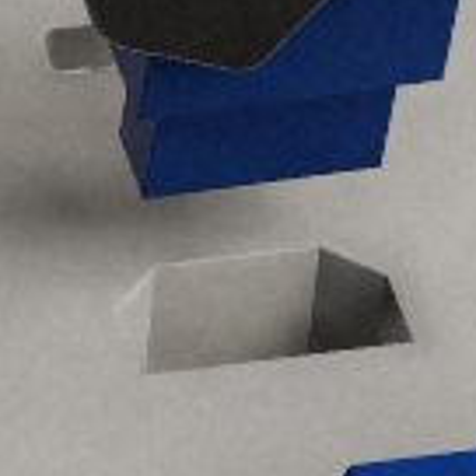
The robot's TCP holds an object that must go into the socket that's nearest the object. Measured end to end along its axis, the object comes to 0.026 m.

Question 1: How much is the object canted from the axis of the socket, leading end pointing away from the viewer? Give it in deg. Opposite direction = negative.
5
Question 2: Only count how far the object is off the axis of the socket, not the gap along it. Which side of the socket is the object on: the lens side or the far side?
the far side
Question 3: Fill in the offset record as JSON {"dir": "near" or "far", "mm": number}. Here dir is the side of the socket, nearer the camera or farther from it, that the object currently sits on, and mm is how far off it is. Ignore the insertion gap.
{"dir": "far", "mm": 6.9}
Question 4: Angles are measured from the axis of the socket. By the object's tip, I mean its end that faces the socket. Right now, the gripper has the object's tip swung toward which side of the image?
Left
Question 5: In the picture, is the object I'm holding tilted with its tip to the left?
Yes
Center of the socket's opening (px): x=258, y=305
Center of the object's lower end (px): x=246, y=139
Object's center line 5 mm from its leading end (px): x=255, y=88
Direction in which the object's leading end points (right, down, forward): [-0.12, 0.67, 0.73]
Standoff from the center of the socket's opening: 8.4 mm
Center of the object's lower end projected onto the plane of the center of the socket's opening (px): x=235, y=233
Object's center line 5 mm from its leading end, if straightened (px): x=252, y=83
